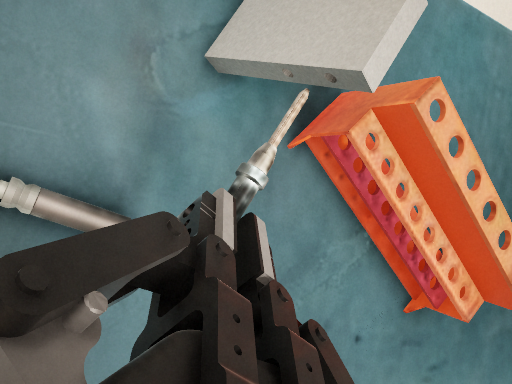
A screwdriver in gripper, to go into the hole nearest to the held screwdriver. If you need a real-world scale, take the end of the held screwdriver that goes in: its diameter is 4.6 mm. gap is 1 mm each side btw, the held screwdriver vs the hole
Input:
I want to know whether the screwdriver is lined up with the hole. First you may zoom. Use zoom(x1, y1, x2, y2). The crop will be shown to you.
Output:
zoom(270, 50, 370, 150)
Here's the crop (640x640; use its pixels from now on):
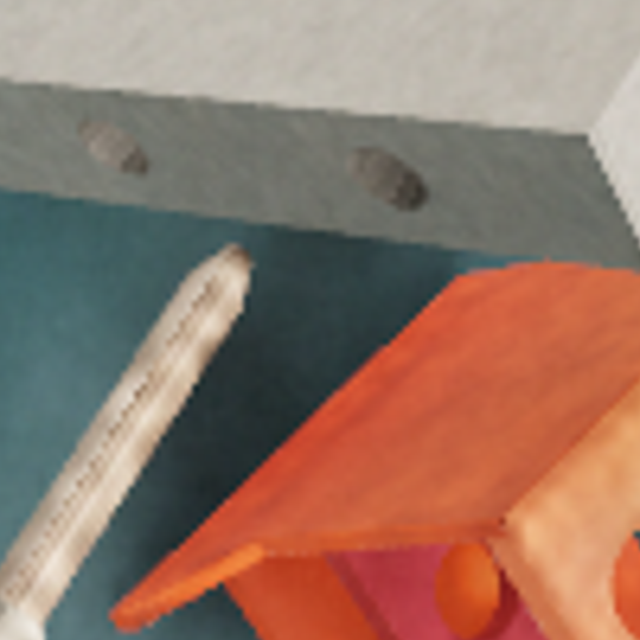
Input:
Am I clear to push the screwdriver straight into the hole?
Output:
Not yet. Swing the screwdriver's back end 7° farther from the camera, pivoting on its leading end. Shift the screwdriver 6.1 mm right and 3.6 mm closer to the camera. Then slide it straight in.
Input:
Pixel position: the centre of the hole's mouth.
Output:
[387, 178]
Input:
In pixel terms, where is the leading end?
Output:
[238, 254]
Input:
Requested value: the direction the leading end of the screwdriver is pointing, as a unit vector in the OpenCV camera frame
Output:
[0.51, -0.81, 0.30]
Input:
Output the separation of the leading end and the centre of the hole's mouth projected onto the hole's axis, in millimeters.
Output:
9.4
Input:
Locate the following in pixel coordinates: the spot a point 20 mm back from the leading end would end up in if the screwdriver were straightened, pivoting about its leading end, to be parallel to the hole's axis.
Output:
[95, 475]
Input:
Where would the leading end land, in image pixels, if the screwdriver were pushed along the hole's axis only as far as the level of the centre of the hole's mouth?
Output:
[303, 153]
